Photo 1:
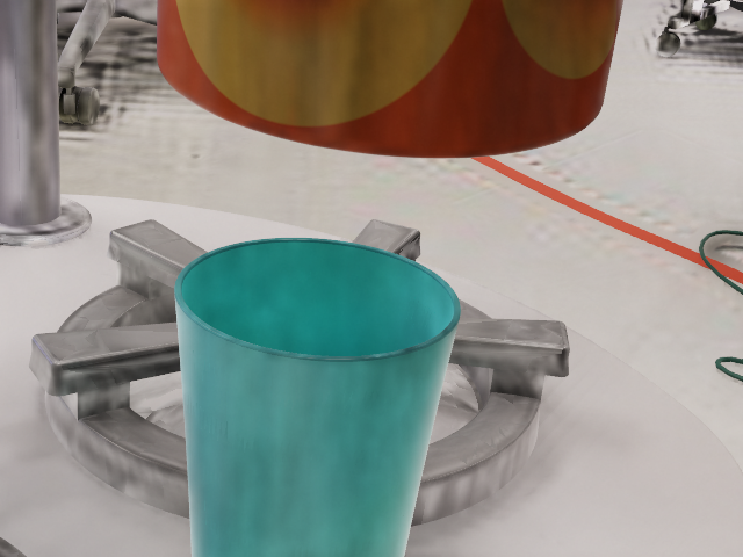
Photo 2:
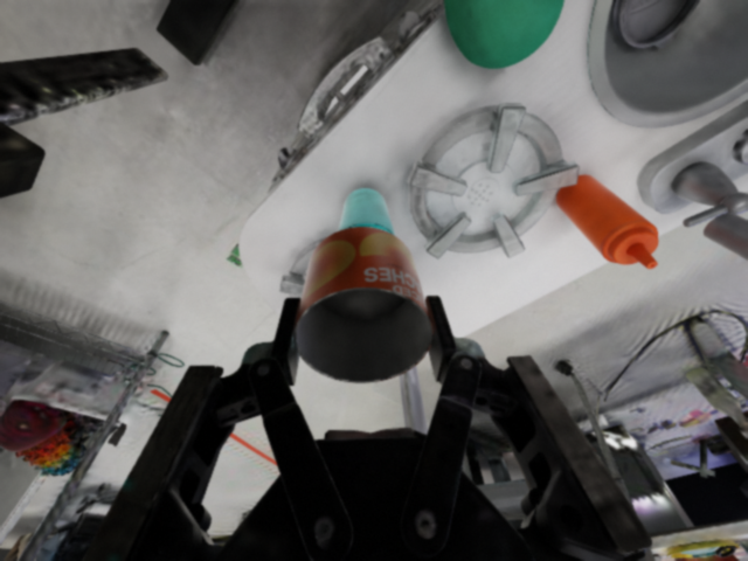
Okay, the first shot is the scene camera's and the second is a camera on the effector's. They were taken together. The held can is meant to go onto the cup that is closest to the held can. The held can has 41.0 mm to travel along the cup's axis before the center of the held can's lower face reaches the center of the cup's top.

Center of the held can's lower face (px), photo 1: [380, 76]
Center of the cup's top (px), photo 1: [318, 291]
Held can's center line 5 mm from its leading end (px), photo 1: [384, 43]
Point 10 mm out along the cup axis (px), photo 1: [323, 236]
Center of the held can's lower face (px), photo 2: [362, 273]
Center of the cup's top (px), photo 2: [366, 251]
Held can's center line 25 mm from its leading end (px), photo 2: [362, 300]
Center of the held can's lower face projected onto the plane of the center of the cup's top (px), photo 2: [361, 236]
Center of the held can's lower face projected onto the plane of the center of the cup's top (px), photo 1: [356, 324]
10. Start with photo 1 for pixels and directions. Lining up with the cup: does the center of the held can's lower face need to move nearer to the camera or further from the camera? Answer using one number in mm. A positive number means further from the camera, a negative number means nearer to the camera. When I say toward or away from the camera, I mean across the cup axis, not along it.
11.6
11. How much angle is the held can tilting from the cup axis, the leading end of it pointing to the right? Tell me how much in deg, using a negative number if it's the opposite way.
0
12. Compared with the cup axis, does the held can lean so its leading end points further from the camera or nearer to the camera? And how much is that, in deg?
4° further
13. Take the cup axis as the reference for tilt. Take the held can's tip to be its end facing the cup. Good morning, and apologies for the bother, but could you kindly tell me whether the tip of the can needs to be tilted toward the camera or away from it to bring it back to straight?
Toward
